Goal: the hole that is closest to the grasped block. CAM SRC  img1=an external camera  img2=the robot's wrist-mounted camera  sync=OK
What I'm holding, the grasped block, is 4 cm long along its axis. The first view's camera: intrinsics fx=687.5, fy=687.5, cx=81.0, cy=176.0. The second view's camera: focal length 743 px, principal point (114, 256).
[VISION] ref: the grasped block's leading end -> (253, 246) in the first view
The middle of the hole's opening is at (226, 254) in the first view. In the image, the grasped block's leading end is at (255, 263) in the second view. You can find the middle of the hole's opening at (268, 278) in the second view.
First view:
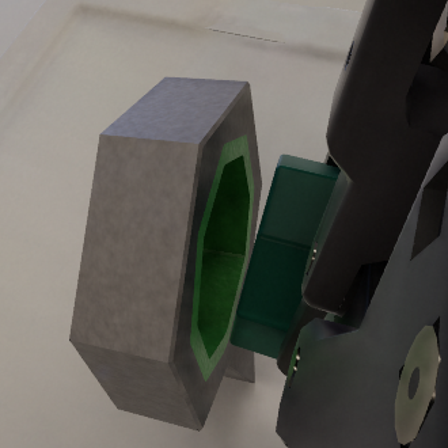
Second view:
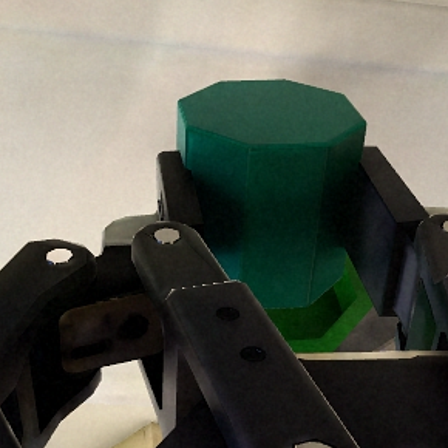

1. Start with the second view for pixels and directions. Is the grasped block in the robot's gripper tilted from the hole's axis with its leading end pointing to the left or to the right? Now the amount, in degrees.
1° right

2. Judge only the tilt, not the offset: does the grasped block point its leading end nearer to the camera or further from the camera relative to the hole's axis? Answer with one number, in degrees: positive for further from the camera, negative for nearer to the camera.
-11

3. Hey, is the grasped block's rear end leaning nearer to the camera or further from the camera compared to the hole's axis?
further
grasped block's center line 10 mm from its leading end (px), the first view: (304, 260)
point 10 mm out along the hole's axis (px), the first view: (277, 262)
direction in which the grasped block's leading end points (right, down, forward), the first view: [-0.93, -0.25, 0.27]
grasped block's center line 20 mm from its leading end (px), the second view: (262, 191)
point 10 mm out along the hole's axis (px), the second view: (271, 249)
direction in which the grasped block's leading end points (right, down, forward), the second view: [0.03, 0.84, 0.55]
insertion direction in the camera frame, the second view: [0.06, 0.71, 0.70]
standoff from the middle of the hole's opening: 4.8 mm
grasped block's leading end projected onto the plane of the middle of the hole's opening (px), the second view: (254, 277)
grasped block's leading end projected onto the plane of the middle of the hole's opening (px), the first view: (230, 242)

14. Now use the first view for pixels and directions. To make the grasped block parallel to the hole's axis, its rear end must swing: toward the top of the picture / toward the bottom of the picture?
up

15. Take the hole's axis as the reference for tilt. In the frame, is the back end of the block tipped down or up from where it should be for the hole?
down
